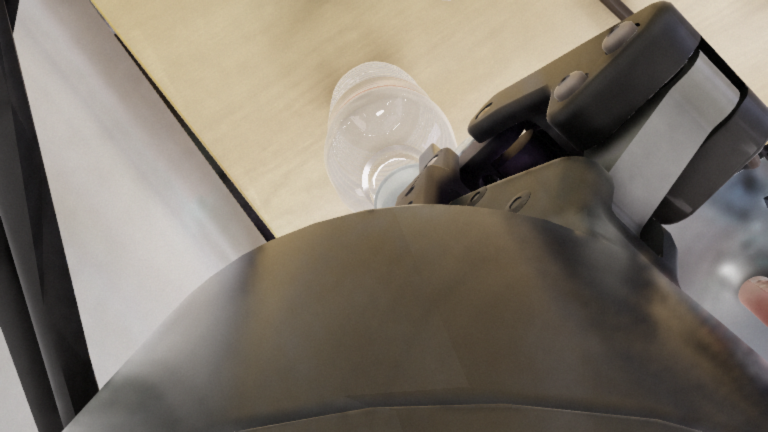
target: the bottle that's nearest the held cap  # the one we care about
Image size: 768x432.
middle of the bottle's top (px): [399, 183]
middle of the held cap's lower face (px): [415, 202]
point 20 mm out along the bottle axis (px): [404, 199]
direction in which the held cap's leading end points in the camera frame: [-0.09, -0.42, 0.90]
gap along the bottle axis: 34.9 mm
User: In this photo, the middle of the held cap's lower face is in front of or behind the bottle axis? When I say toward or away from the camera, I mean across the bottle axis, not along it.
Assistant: in front
